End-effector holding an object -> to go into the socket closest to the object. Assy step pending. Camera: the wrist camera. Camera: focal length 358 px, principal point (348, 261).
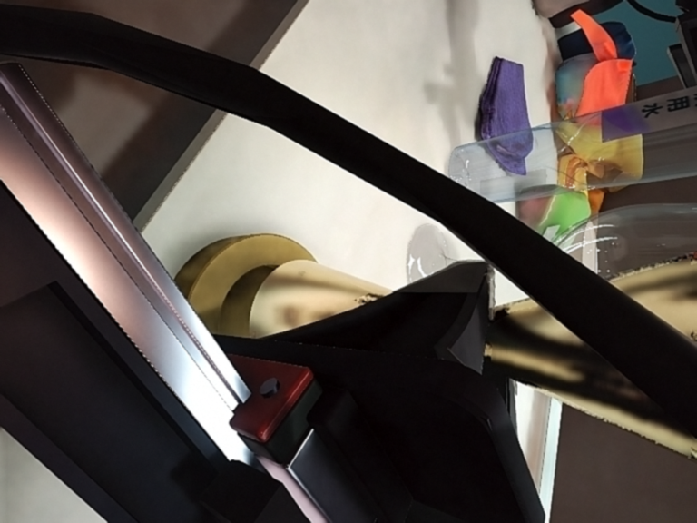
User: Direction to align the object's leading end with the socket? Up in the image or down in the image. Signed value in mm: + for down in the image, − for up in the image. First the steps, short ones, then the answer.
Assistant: Leading end at (303, 322), socket at (271, 321)
Gap along the axis ≈ 24.6 mm
Pushed straight in, it lands at (268, 316)
Its miss has a component of 4.4 px up in the image
Scale that way ≈ 2.19 px/mm
Offset = 4.4 / 2.19 = 2.0 mm
=> 2.0
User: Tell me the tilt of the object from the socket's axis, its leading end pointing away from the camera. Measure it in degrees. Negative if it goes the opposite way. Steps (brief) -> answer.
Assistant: If it were straight, the object would be seen about 42° from end-on
It's seen about 41° from end-on
Its rear end leans 42 - 41 = 1° towards the camera, so its leading end points away from the camera
=> 1
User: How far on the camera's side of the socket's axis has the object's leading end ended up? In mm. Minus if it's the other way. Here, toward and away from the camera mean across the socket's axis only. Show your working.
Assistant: Leading end at (303, 322), socket at (271, 321)
Gap along the axis ≈ 24.6 mm
Pushed straight in, it lands at (268, 316)
Its miss has a component of 3.0 px towards the camera
Scale that way ≈ 1.75 px/mm
Offset = 3.0 / 1.75 = 1.7 mm
=> 1.7
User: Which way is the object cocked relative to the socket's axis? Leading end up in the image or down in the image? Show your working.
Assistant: Leading end at (303, 322)
50 mm back along its center line: (404, 330)
If it were straight, that would be at (405, 337)
The difference has a component of 6.9 px up in the image
At about 3.11 px/mm, that's 6.9 / 3.11 = 2.2 mm
Its rear end leans asin(2.2 / 50) = 3° that way, so its leading end points down in the image
=> Down
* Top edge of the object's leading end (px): (313, 261)
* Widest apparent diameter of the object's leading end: 128 px
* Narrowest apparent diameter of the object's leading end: 97 px
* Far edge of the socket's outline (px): (312, 327)
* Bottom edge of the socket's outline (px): (259, 380)
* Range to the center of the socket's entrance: 17.4 cm
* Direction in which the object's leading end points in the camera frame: [-0.74, 0.06, 0.67]
